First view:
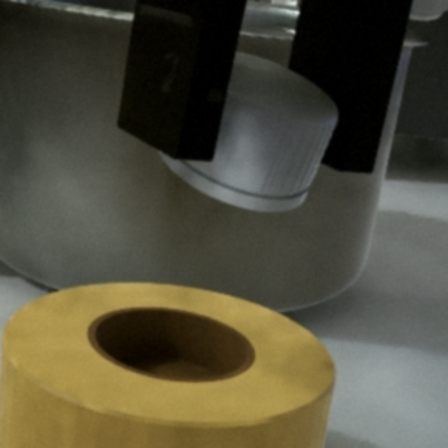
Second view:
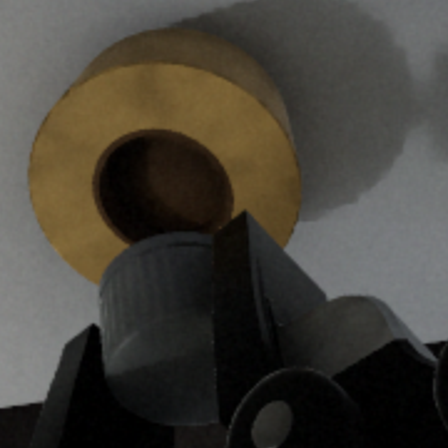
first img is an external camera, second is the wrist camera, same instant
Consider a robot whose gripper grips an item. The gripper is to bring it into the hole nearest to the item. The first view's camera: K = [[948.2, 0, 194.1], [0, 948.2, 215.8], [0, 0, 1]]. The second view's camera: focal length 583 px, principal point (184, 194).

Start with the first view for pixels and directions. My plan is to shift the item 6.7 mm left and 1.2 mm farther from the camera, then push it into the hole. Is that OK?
Not yet. Tilt the item's tail end 11° left and 13° farther from the camera, pivoting on its leading end. Then make that move, and slide it straight in.
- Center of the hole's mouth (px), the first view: (171, 341)
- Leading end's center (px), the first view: (232, 165)
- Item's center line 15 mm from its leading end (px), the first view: (260, 89)
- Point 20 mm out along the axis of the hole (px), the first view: (184, 240)
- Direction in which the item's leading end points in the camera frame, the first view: [-0.30, 0.83, 0.47]
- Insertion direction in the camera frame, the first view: [-0.12, 0.95, 0.27]
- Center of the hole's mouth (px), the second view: (162, 196)
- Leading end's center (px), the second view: (180, 293)
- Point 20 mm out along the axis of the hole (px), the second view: (151, 244)
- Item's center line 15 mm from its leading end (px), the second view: (194, 367)
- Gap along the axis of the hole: 35.2 mm
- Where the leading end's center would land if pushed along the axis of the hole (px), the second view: (193, 198)
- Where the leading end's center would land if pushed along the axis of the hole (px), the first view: (206, 348)
